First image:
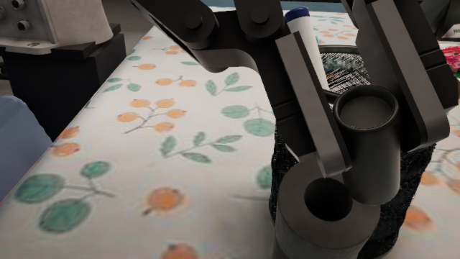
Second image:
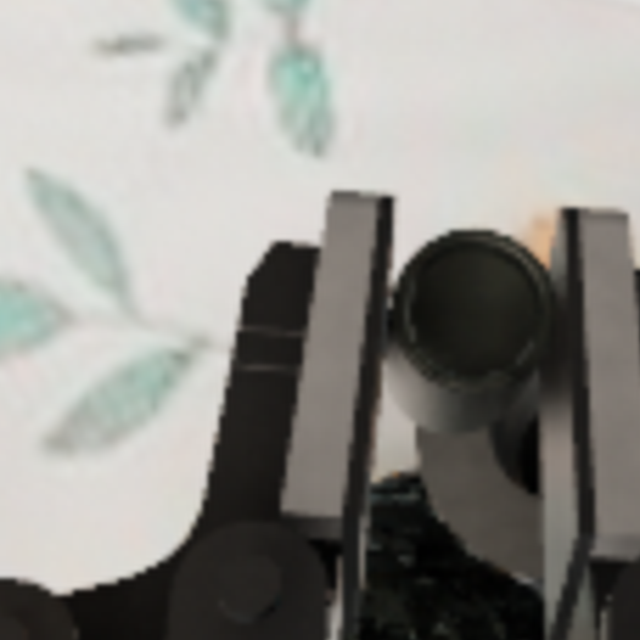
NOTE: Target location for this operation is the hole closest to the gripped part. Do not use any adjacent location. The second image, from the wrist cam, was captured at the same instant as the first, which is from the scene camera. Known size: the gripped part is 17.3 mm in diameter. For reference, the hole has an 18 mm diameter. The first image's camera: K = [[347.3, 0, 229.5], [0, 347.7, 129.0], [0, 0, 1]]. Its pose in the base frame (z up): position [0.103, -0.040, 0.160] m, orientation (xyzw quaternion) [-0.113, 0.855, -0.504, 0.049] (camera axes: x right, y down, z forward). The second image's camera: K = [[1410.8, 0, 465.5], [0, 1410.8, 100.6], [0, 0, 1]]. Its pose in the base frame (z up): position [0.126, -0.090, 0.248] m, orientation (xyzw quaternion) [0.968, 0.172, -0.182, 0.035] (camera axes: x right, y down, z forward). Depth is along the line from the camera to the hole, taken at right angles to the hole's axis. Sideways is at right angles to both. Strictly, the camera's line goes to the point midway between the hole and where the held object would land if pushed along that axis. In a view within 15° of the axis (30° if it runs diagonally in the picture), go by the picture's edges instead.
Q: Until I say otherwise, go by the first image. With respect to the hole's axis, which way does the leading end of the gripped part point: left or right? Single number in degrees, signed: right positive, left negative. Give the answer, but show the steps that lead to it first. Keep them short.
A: Leading end at (371,181)
30 mm back along its center line: (366,128)
If it were straight, that would be at (399,128)
The difference has a component of 29.8 px left
At about 4.02 px/mm, that's 29.8 / 4.02 = 7.4 mm
Its back end leans asin(7.4 / 30) = 14° that way, so its leading end points right
=> 14
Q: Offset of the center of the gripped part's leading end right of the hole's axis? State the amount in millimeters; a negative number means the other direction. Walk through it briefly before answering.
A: Leading end at (371,181), hole at (328,198)
Gap along the axis ≈ 17.6 mm
Pushed straight in, it lands at (359,204)
Its miss has a component of 30.8 px right
Scale that way ≈ 2.83 px/mm
Offset = 30.8 / 2.83 = 10.9 mm
=> 10.9
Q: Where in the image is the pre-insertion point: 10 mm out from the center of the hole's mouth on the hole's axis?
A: (332,186)
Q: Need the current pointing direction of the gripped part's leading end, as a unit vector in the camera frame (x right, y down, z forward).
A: [0.34, 0.59, 0.73]
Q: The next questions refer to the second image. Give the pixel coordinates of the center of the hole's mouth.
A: (557,428)
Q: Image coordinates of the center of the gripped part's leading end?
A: (453,362)
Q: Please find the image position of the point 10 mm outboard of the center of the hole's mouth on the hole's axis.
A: (546,413)
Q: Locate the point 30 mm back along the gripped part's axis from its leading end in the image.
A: (469,324)
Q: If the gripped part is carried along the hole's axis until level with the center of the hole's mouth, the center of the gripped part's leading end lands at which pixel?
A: (480,392)
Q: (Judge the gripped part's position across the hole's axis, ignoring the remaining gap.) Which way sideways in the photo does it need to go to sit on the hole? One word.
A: right
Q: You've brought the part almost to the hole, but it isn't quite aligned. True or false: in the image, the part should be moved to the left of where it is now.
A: False
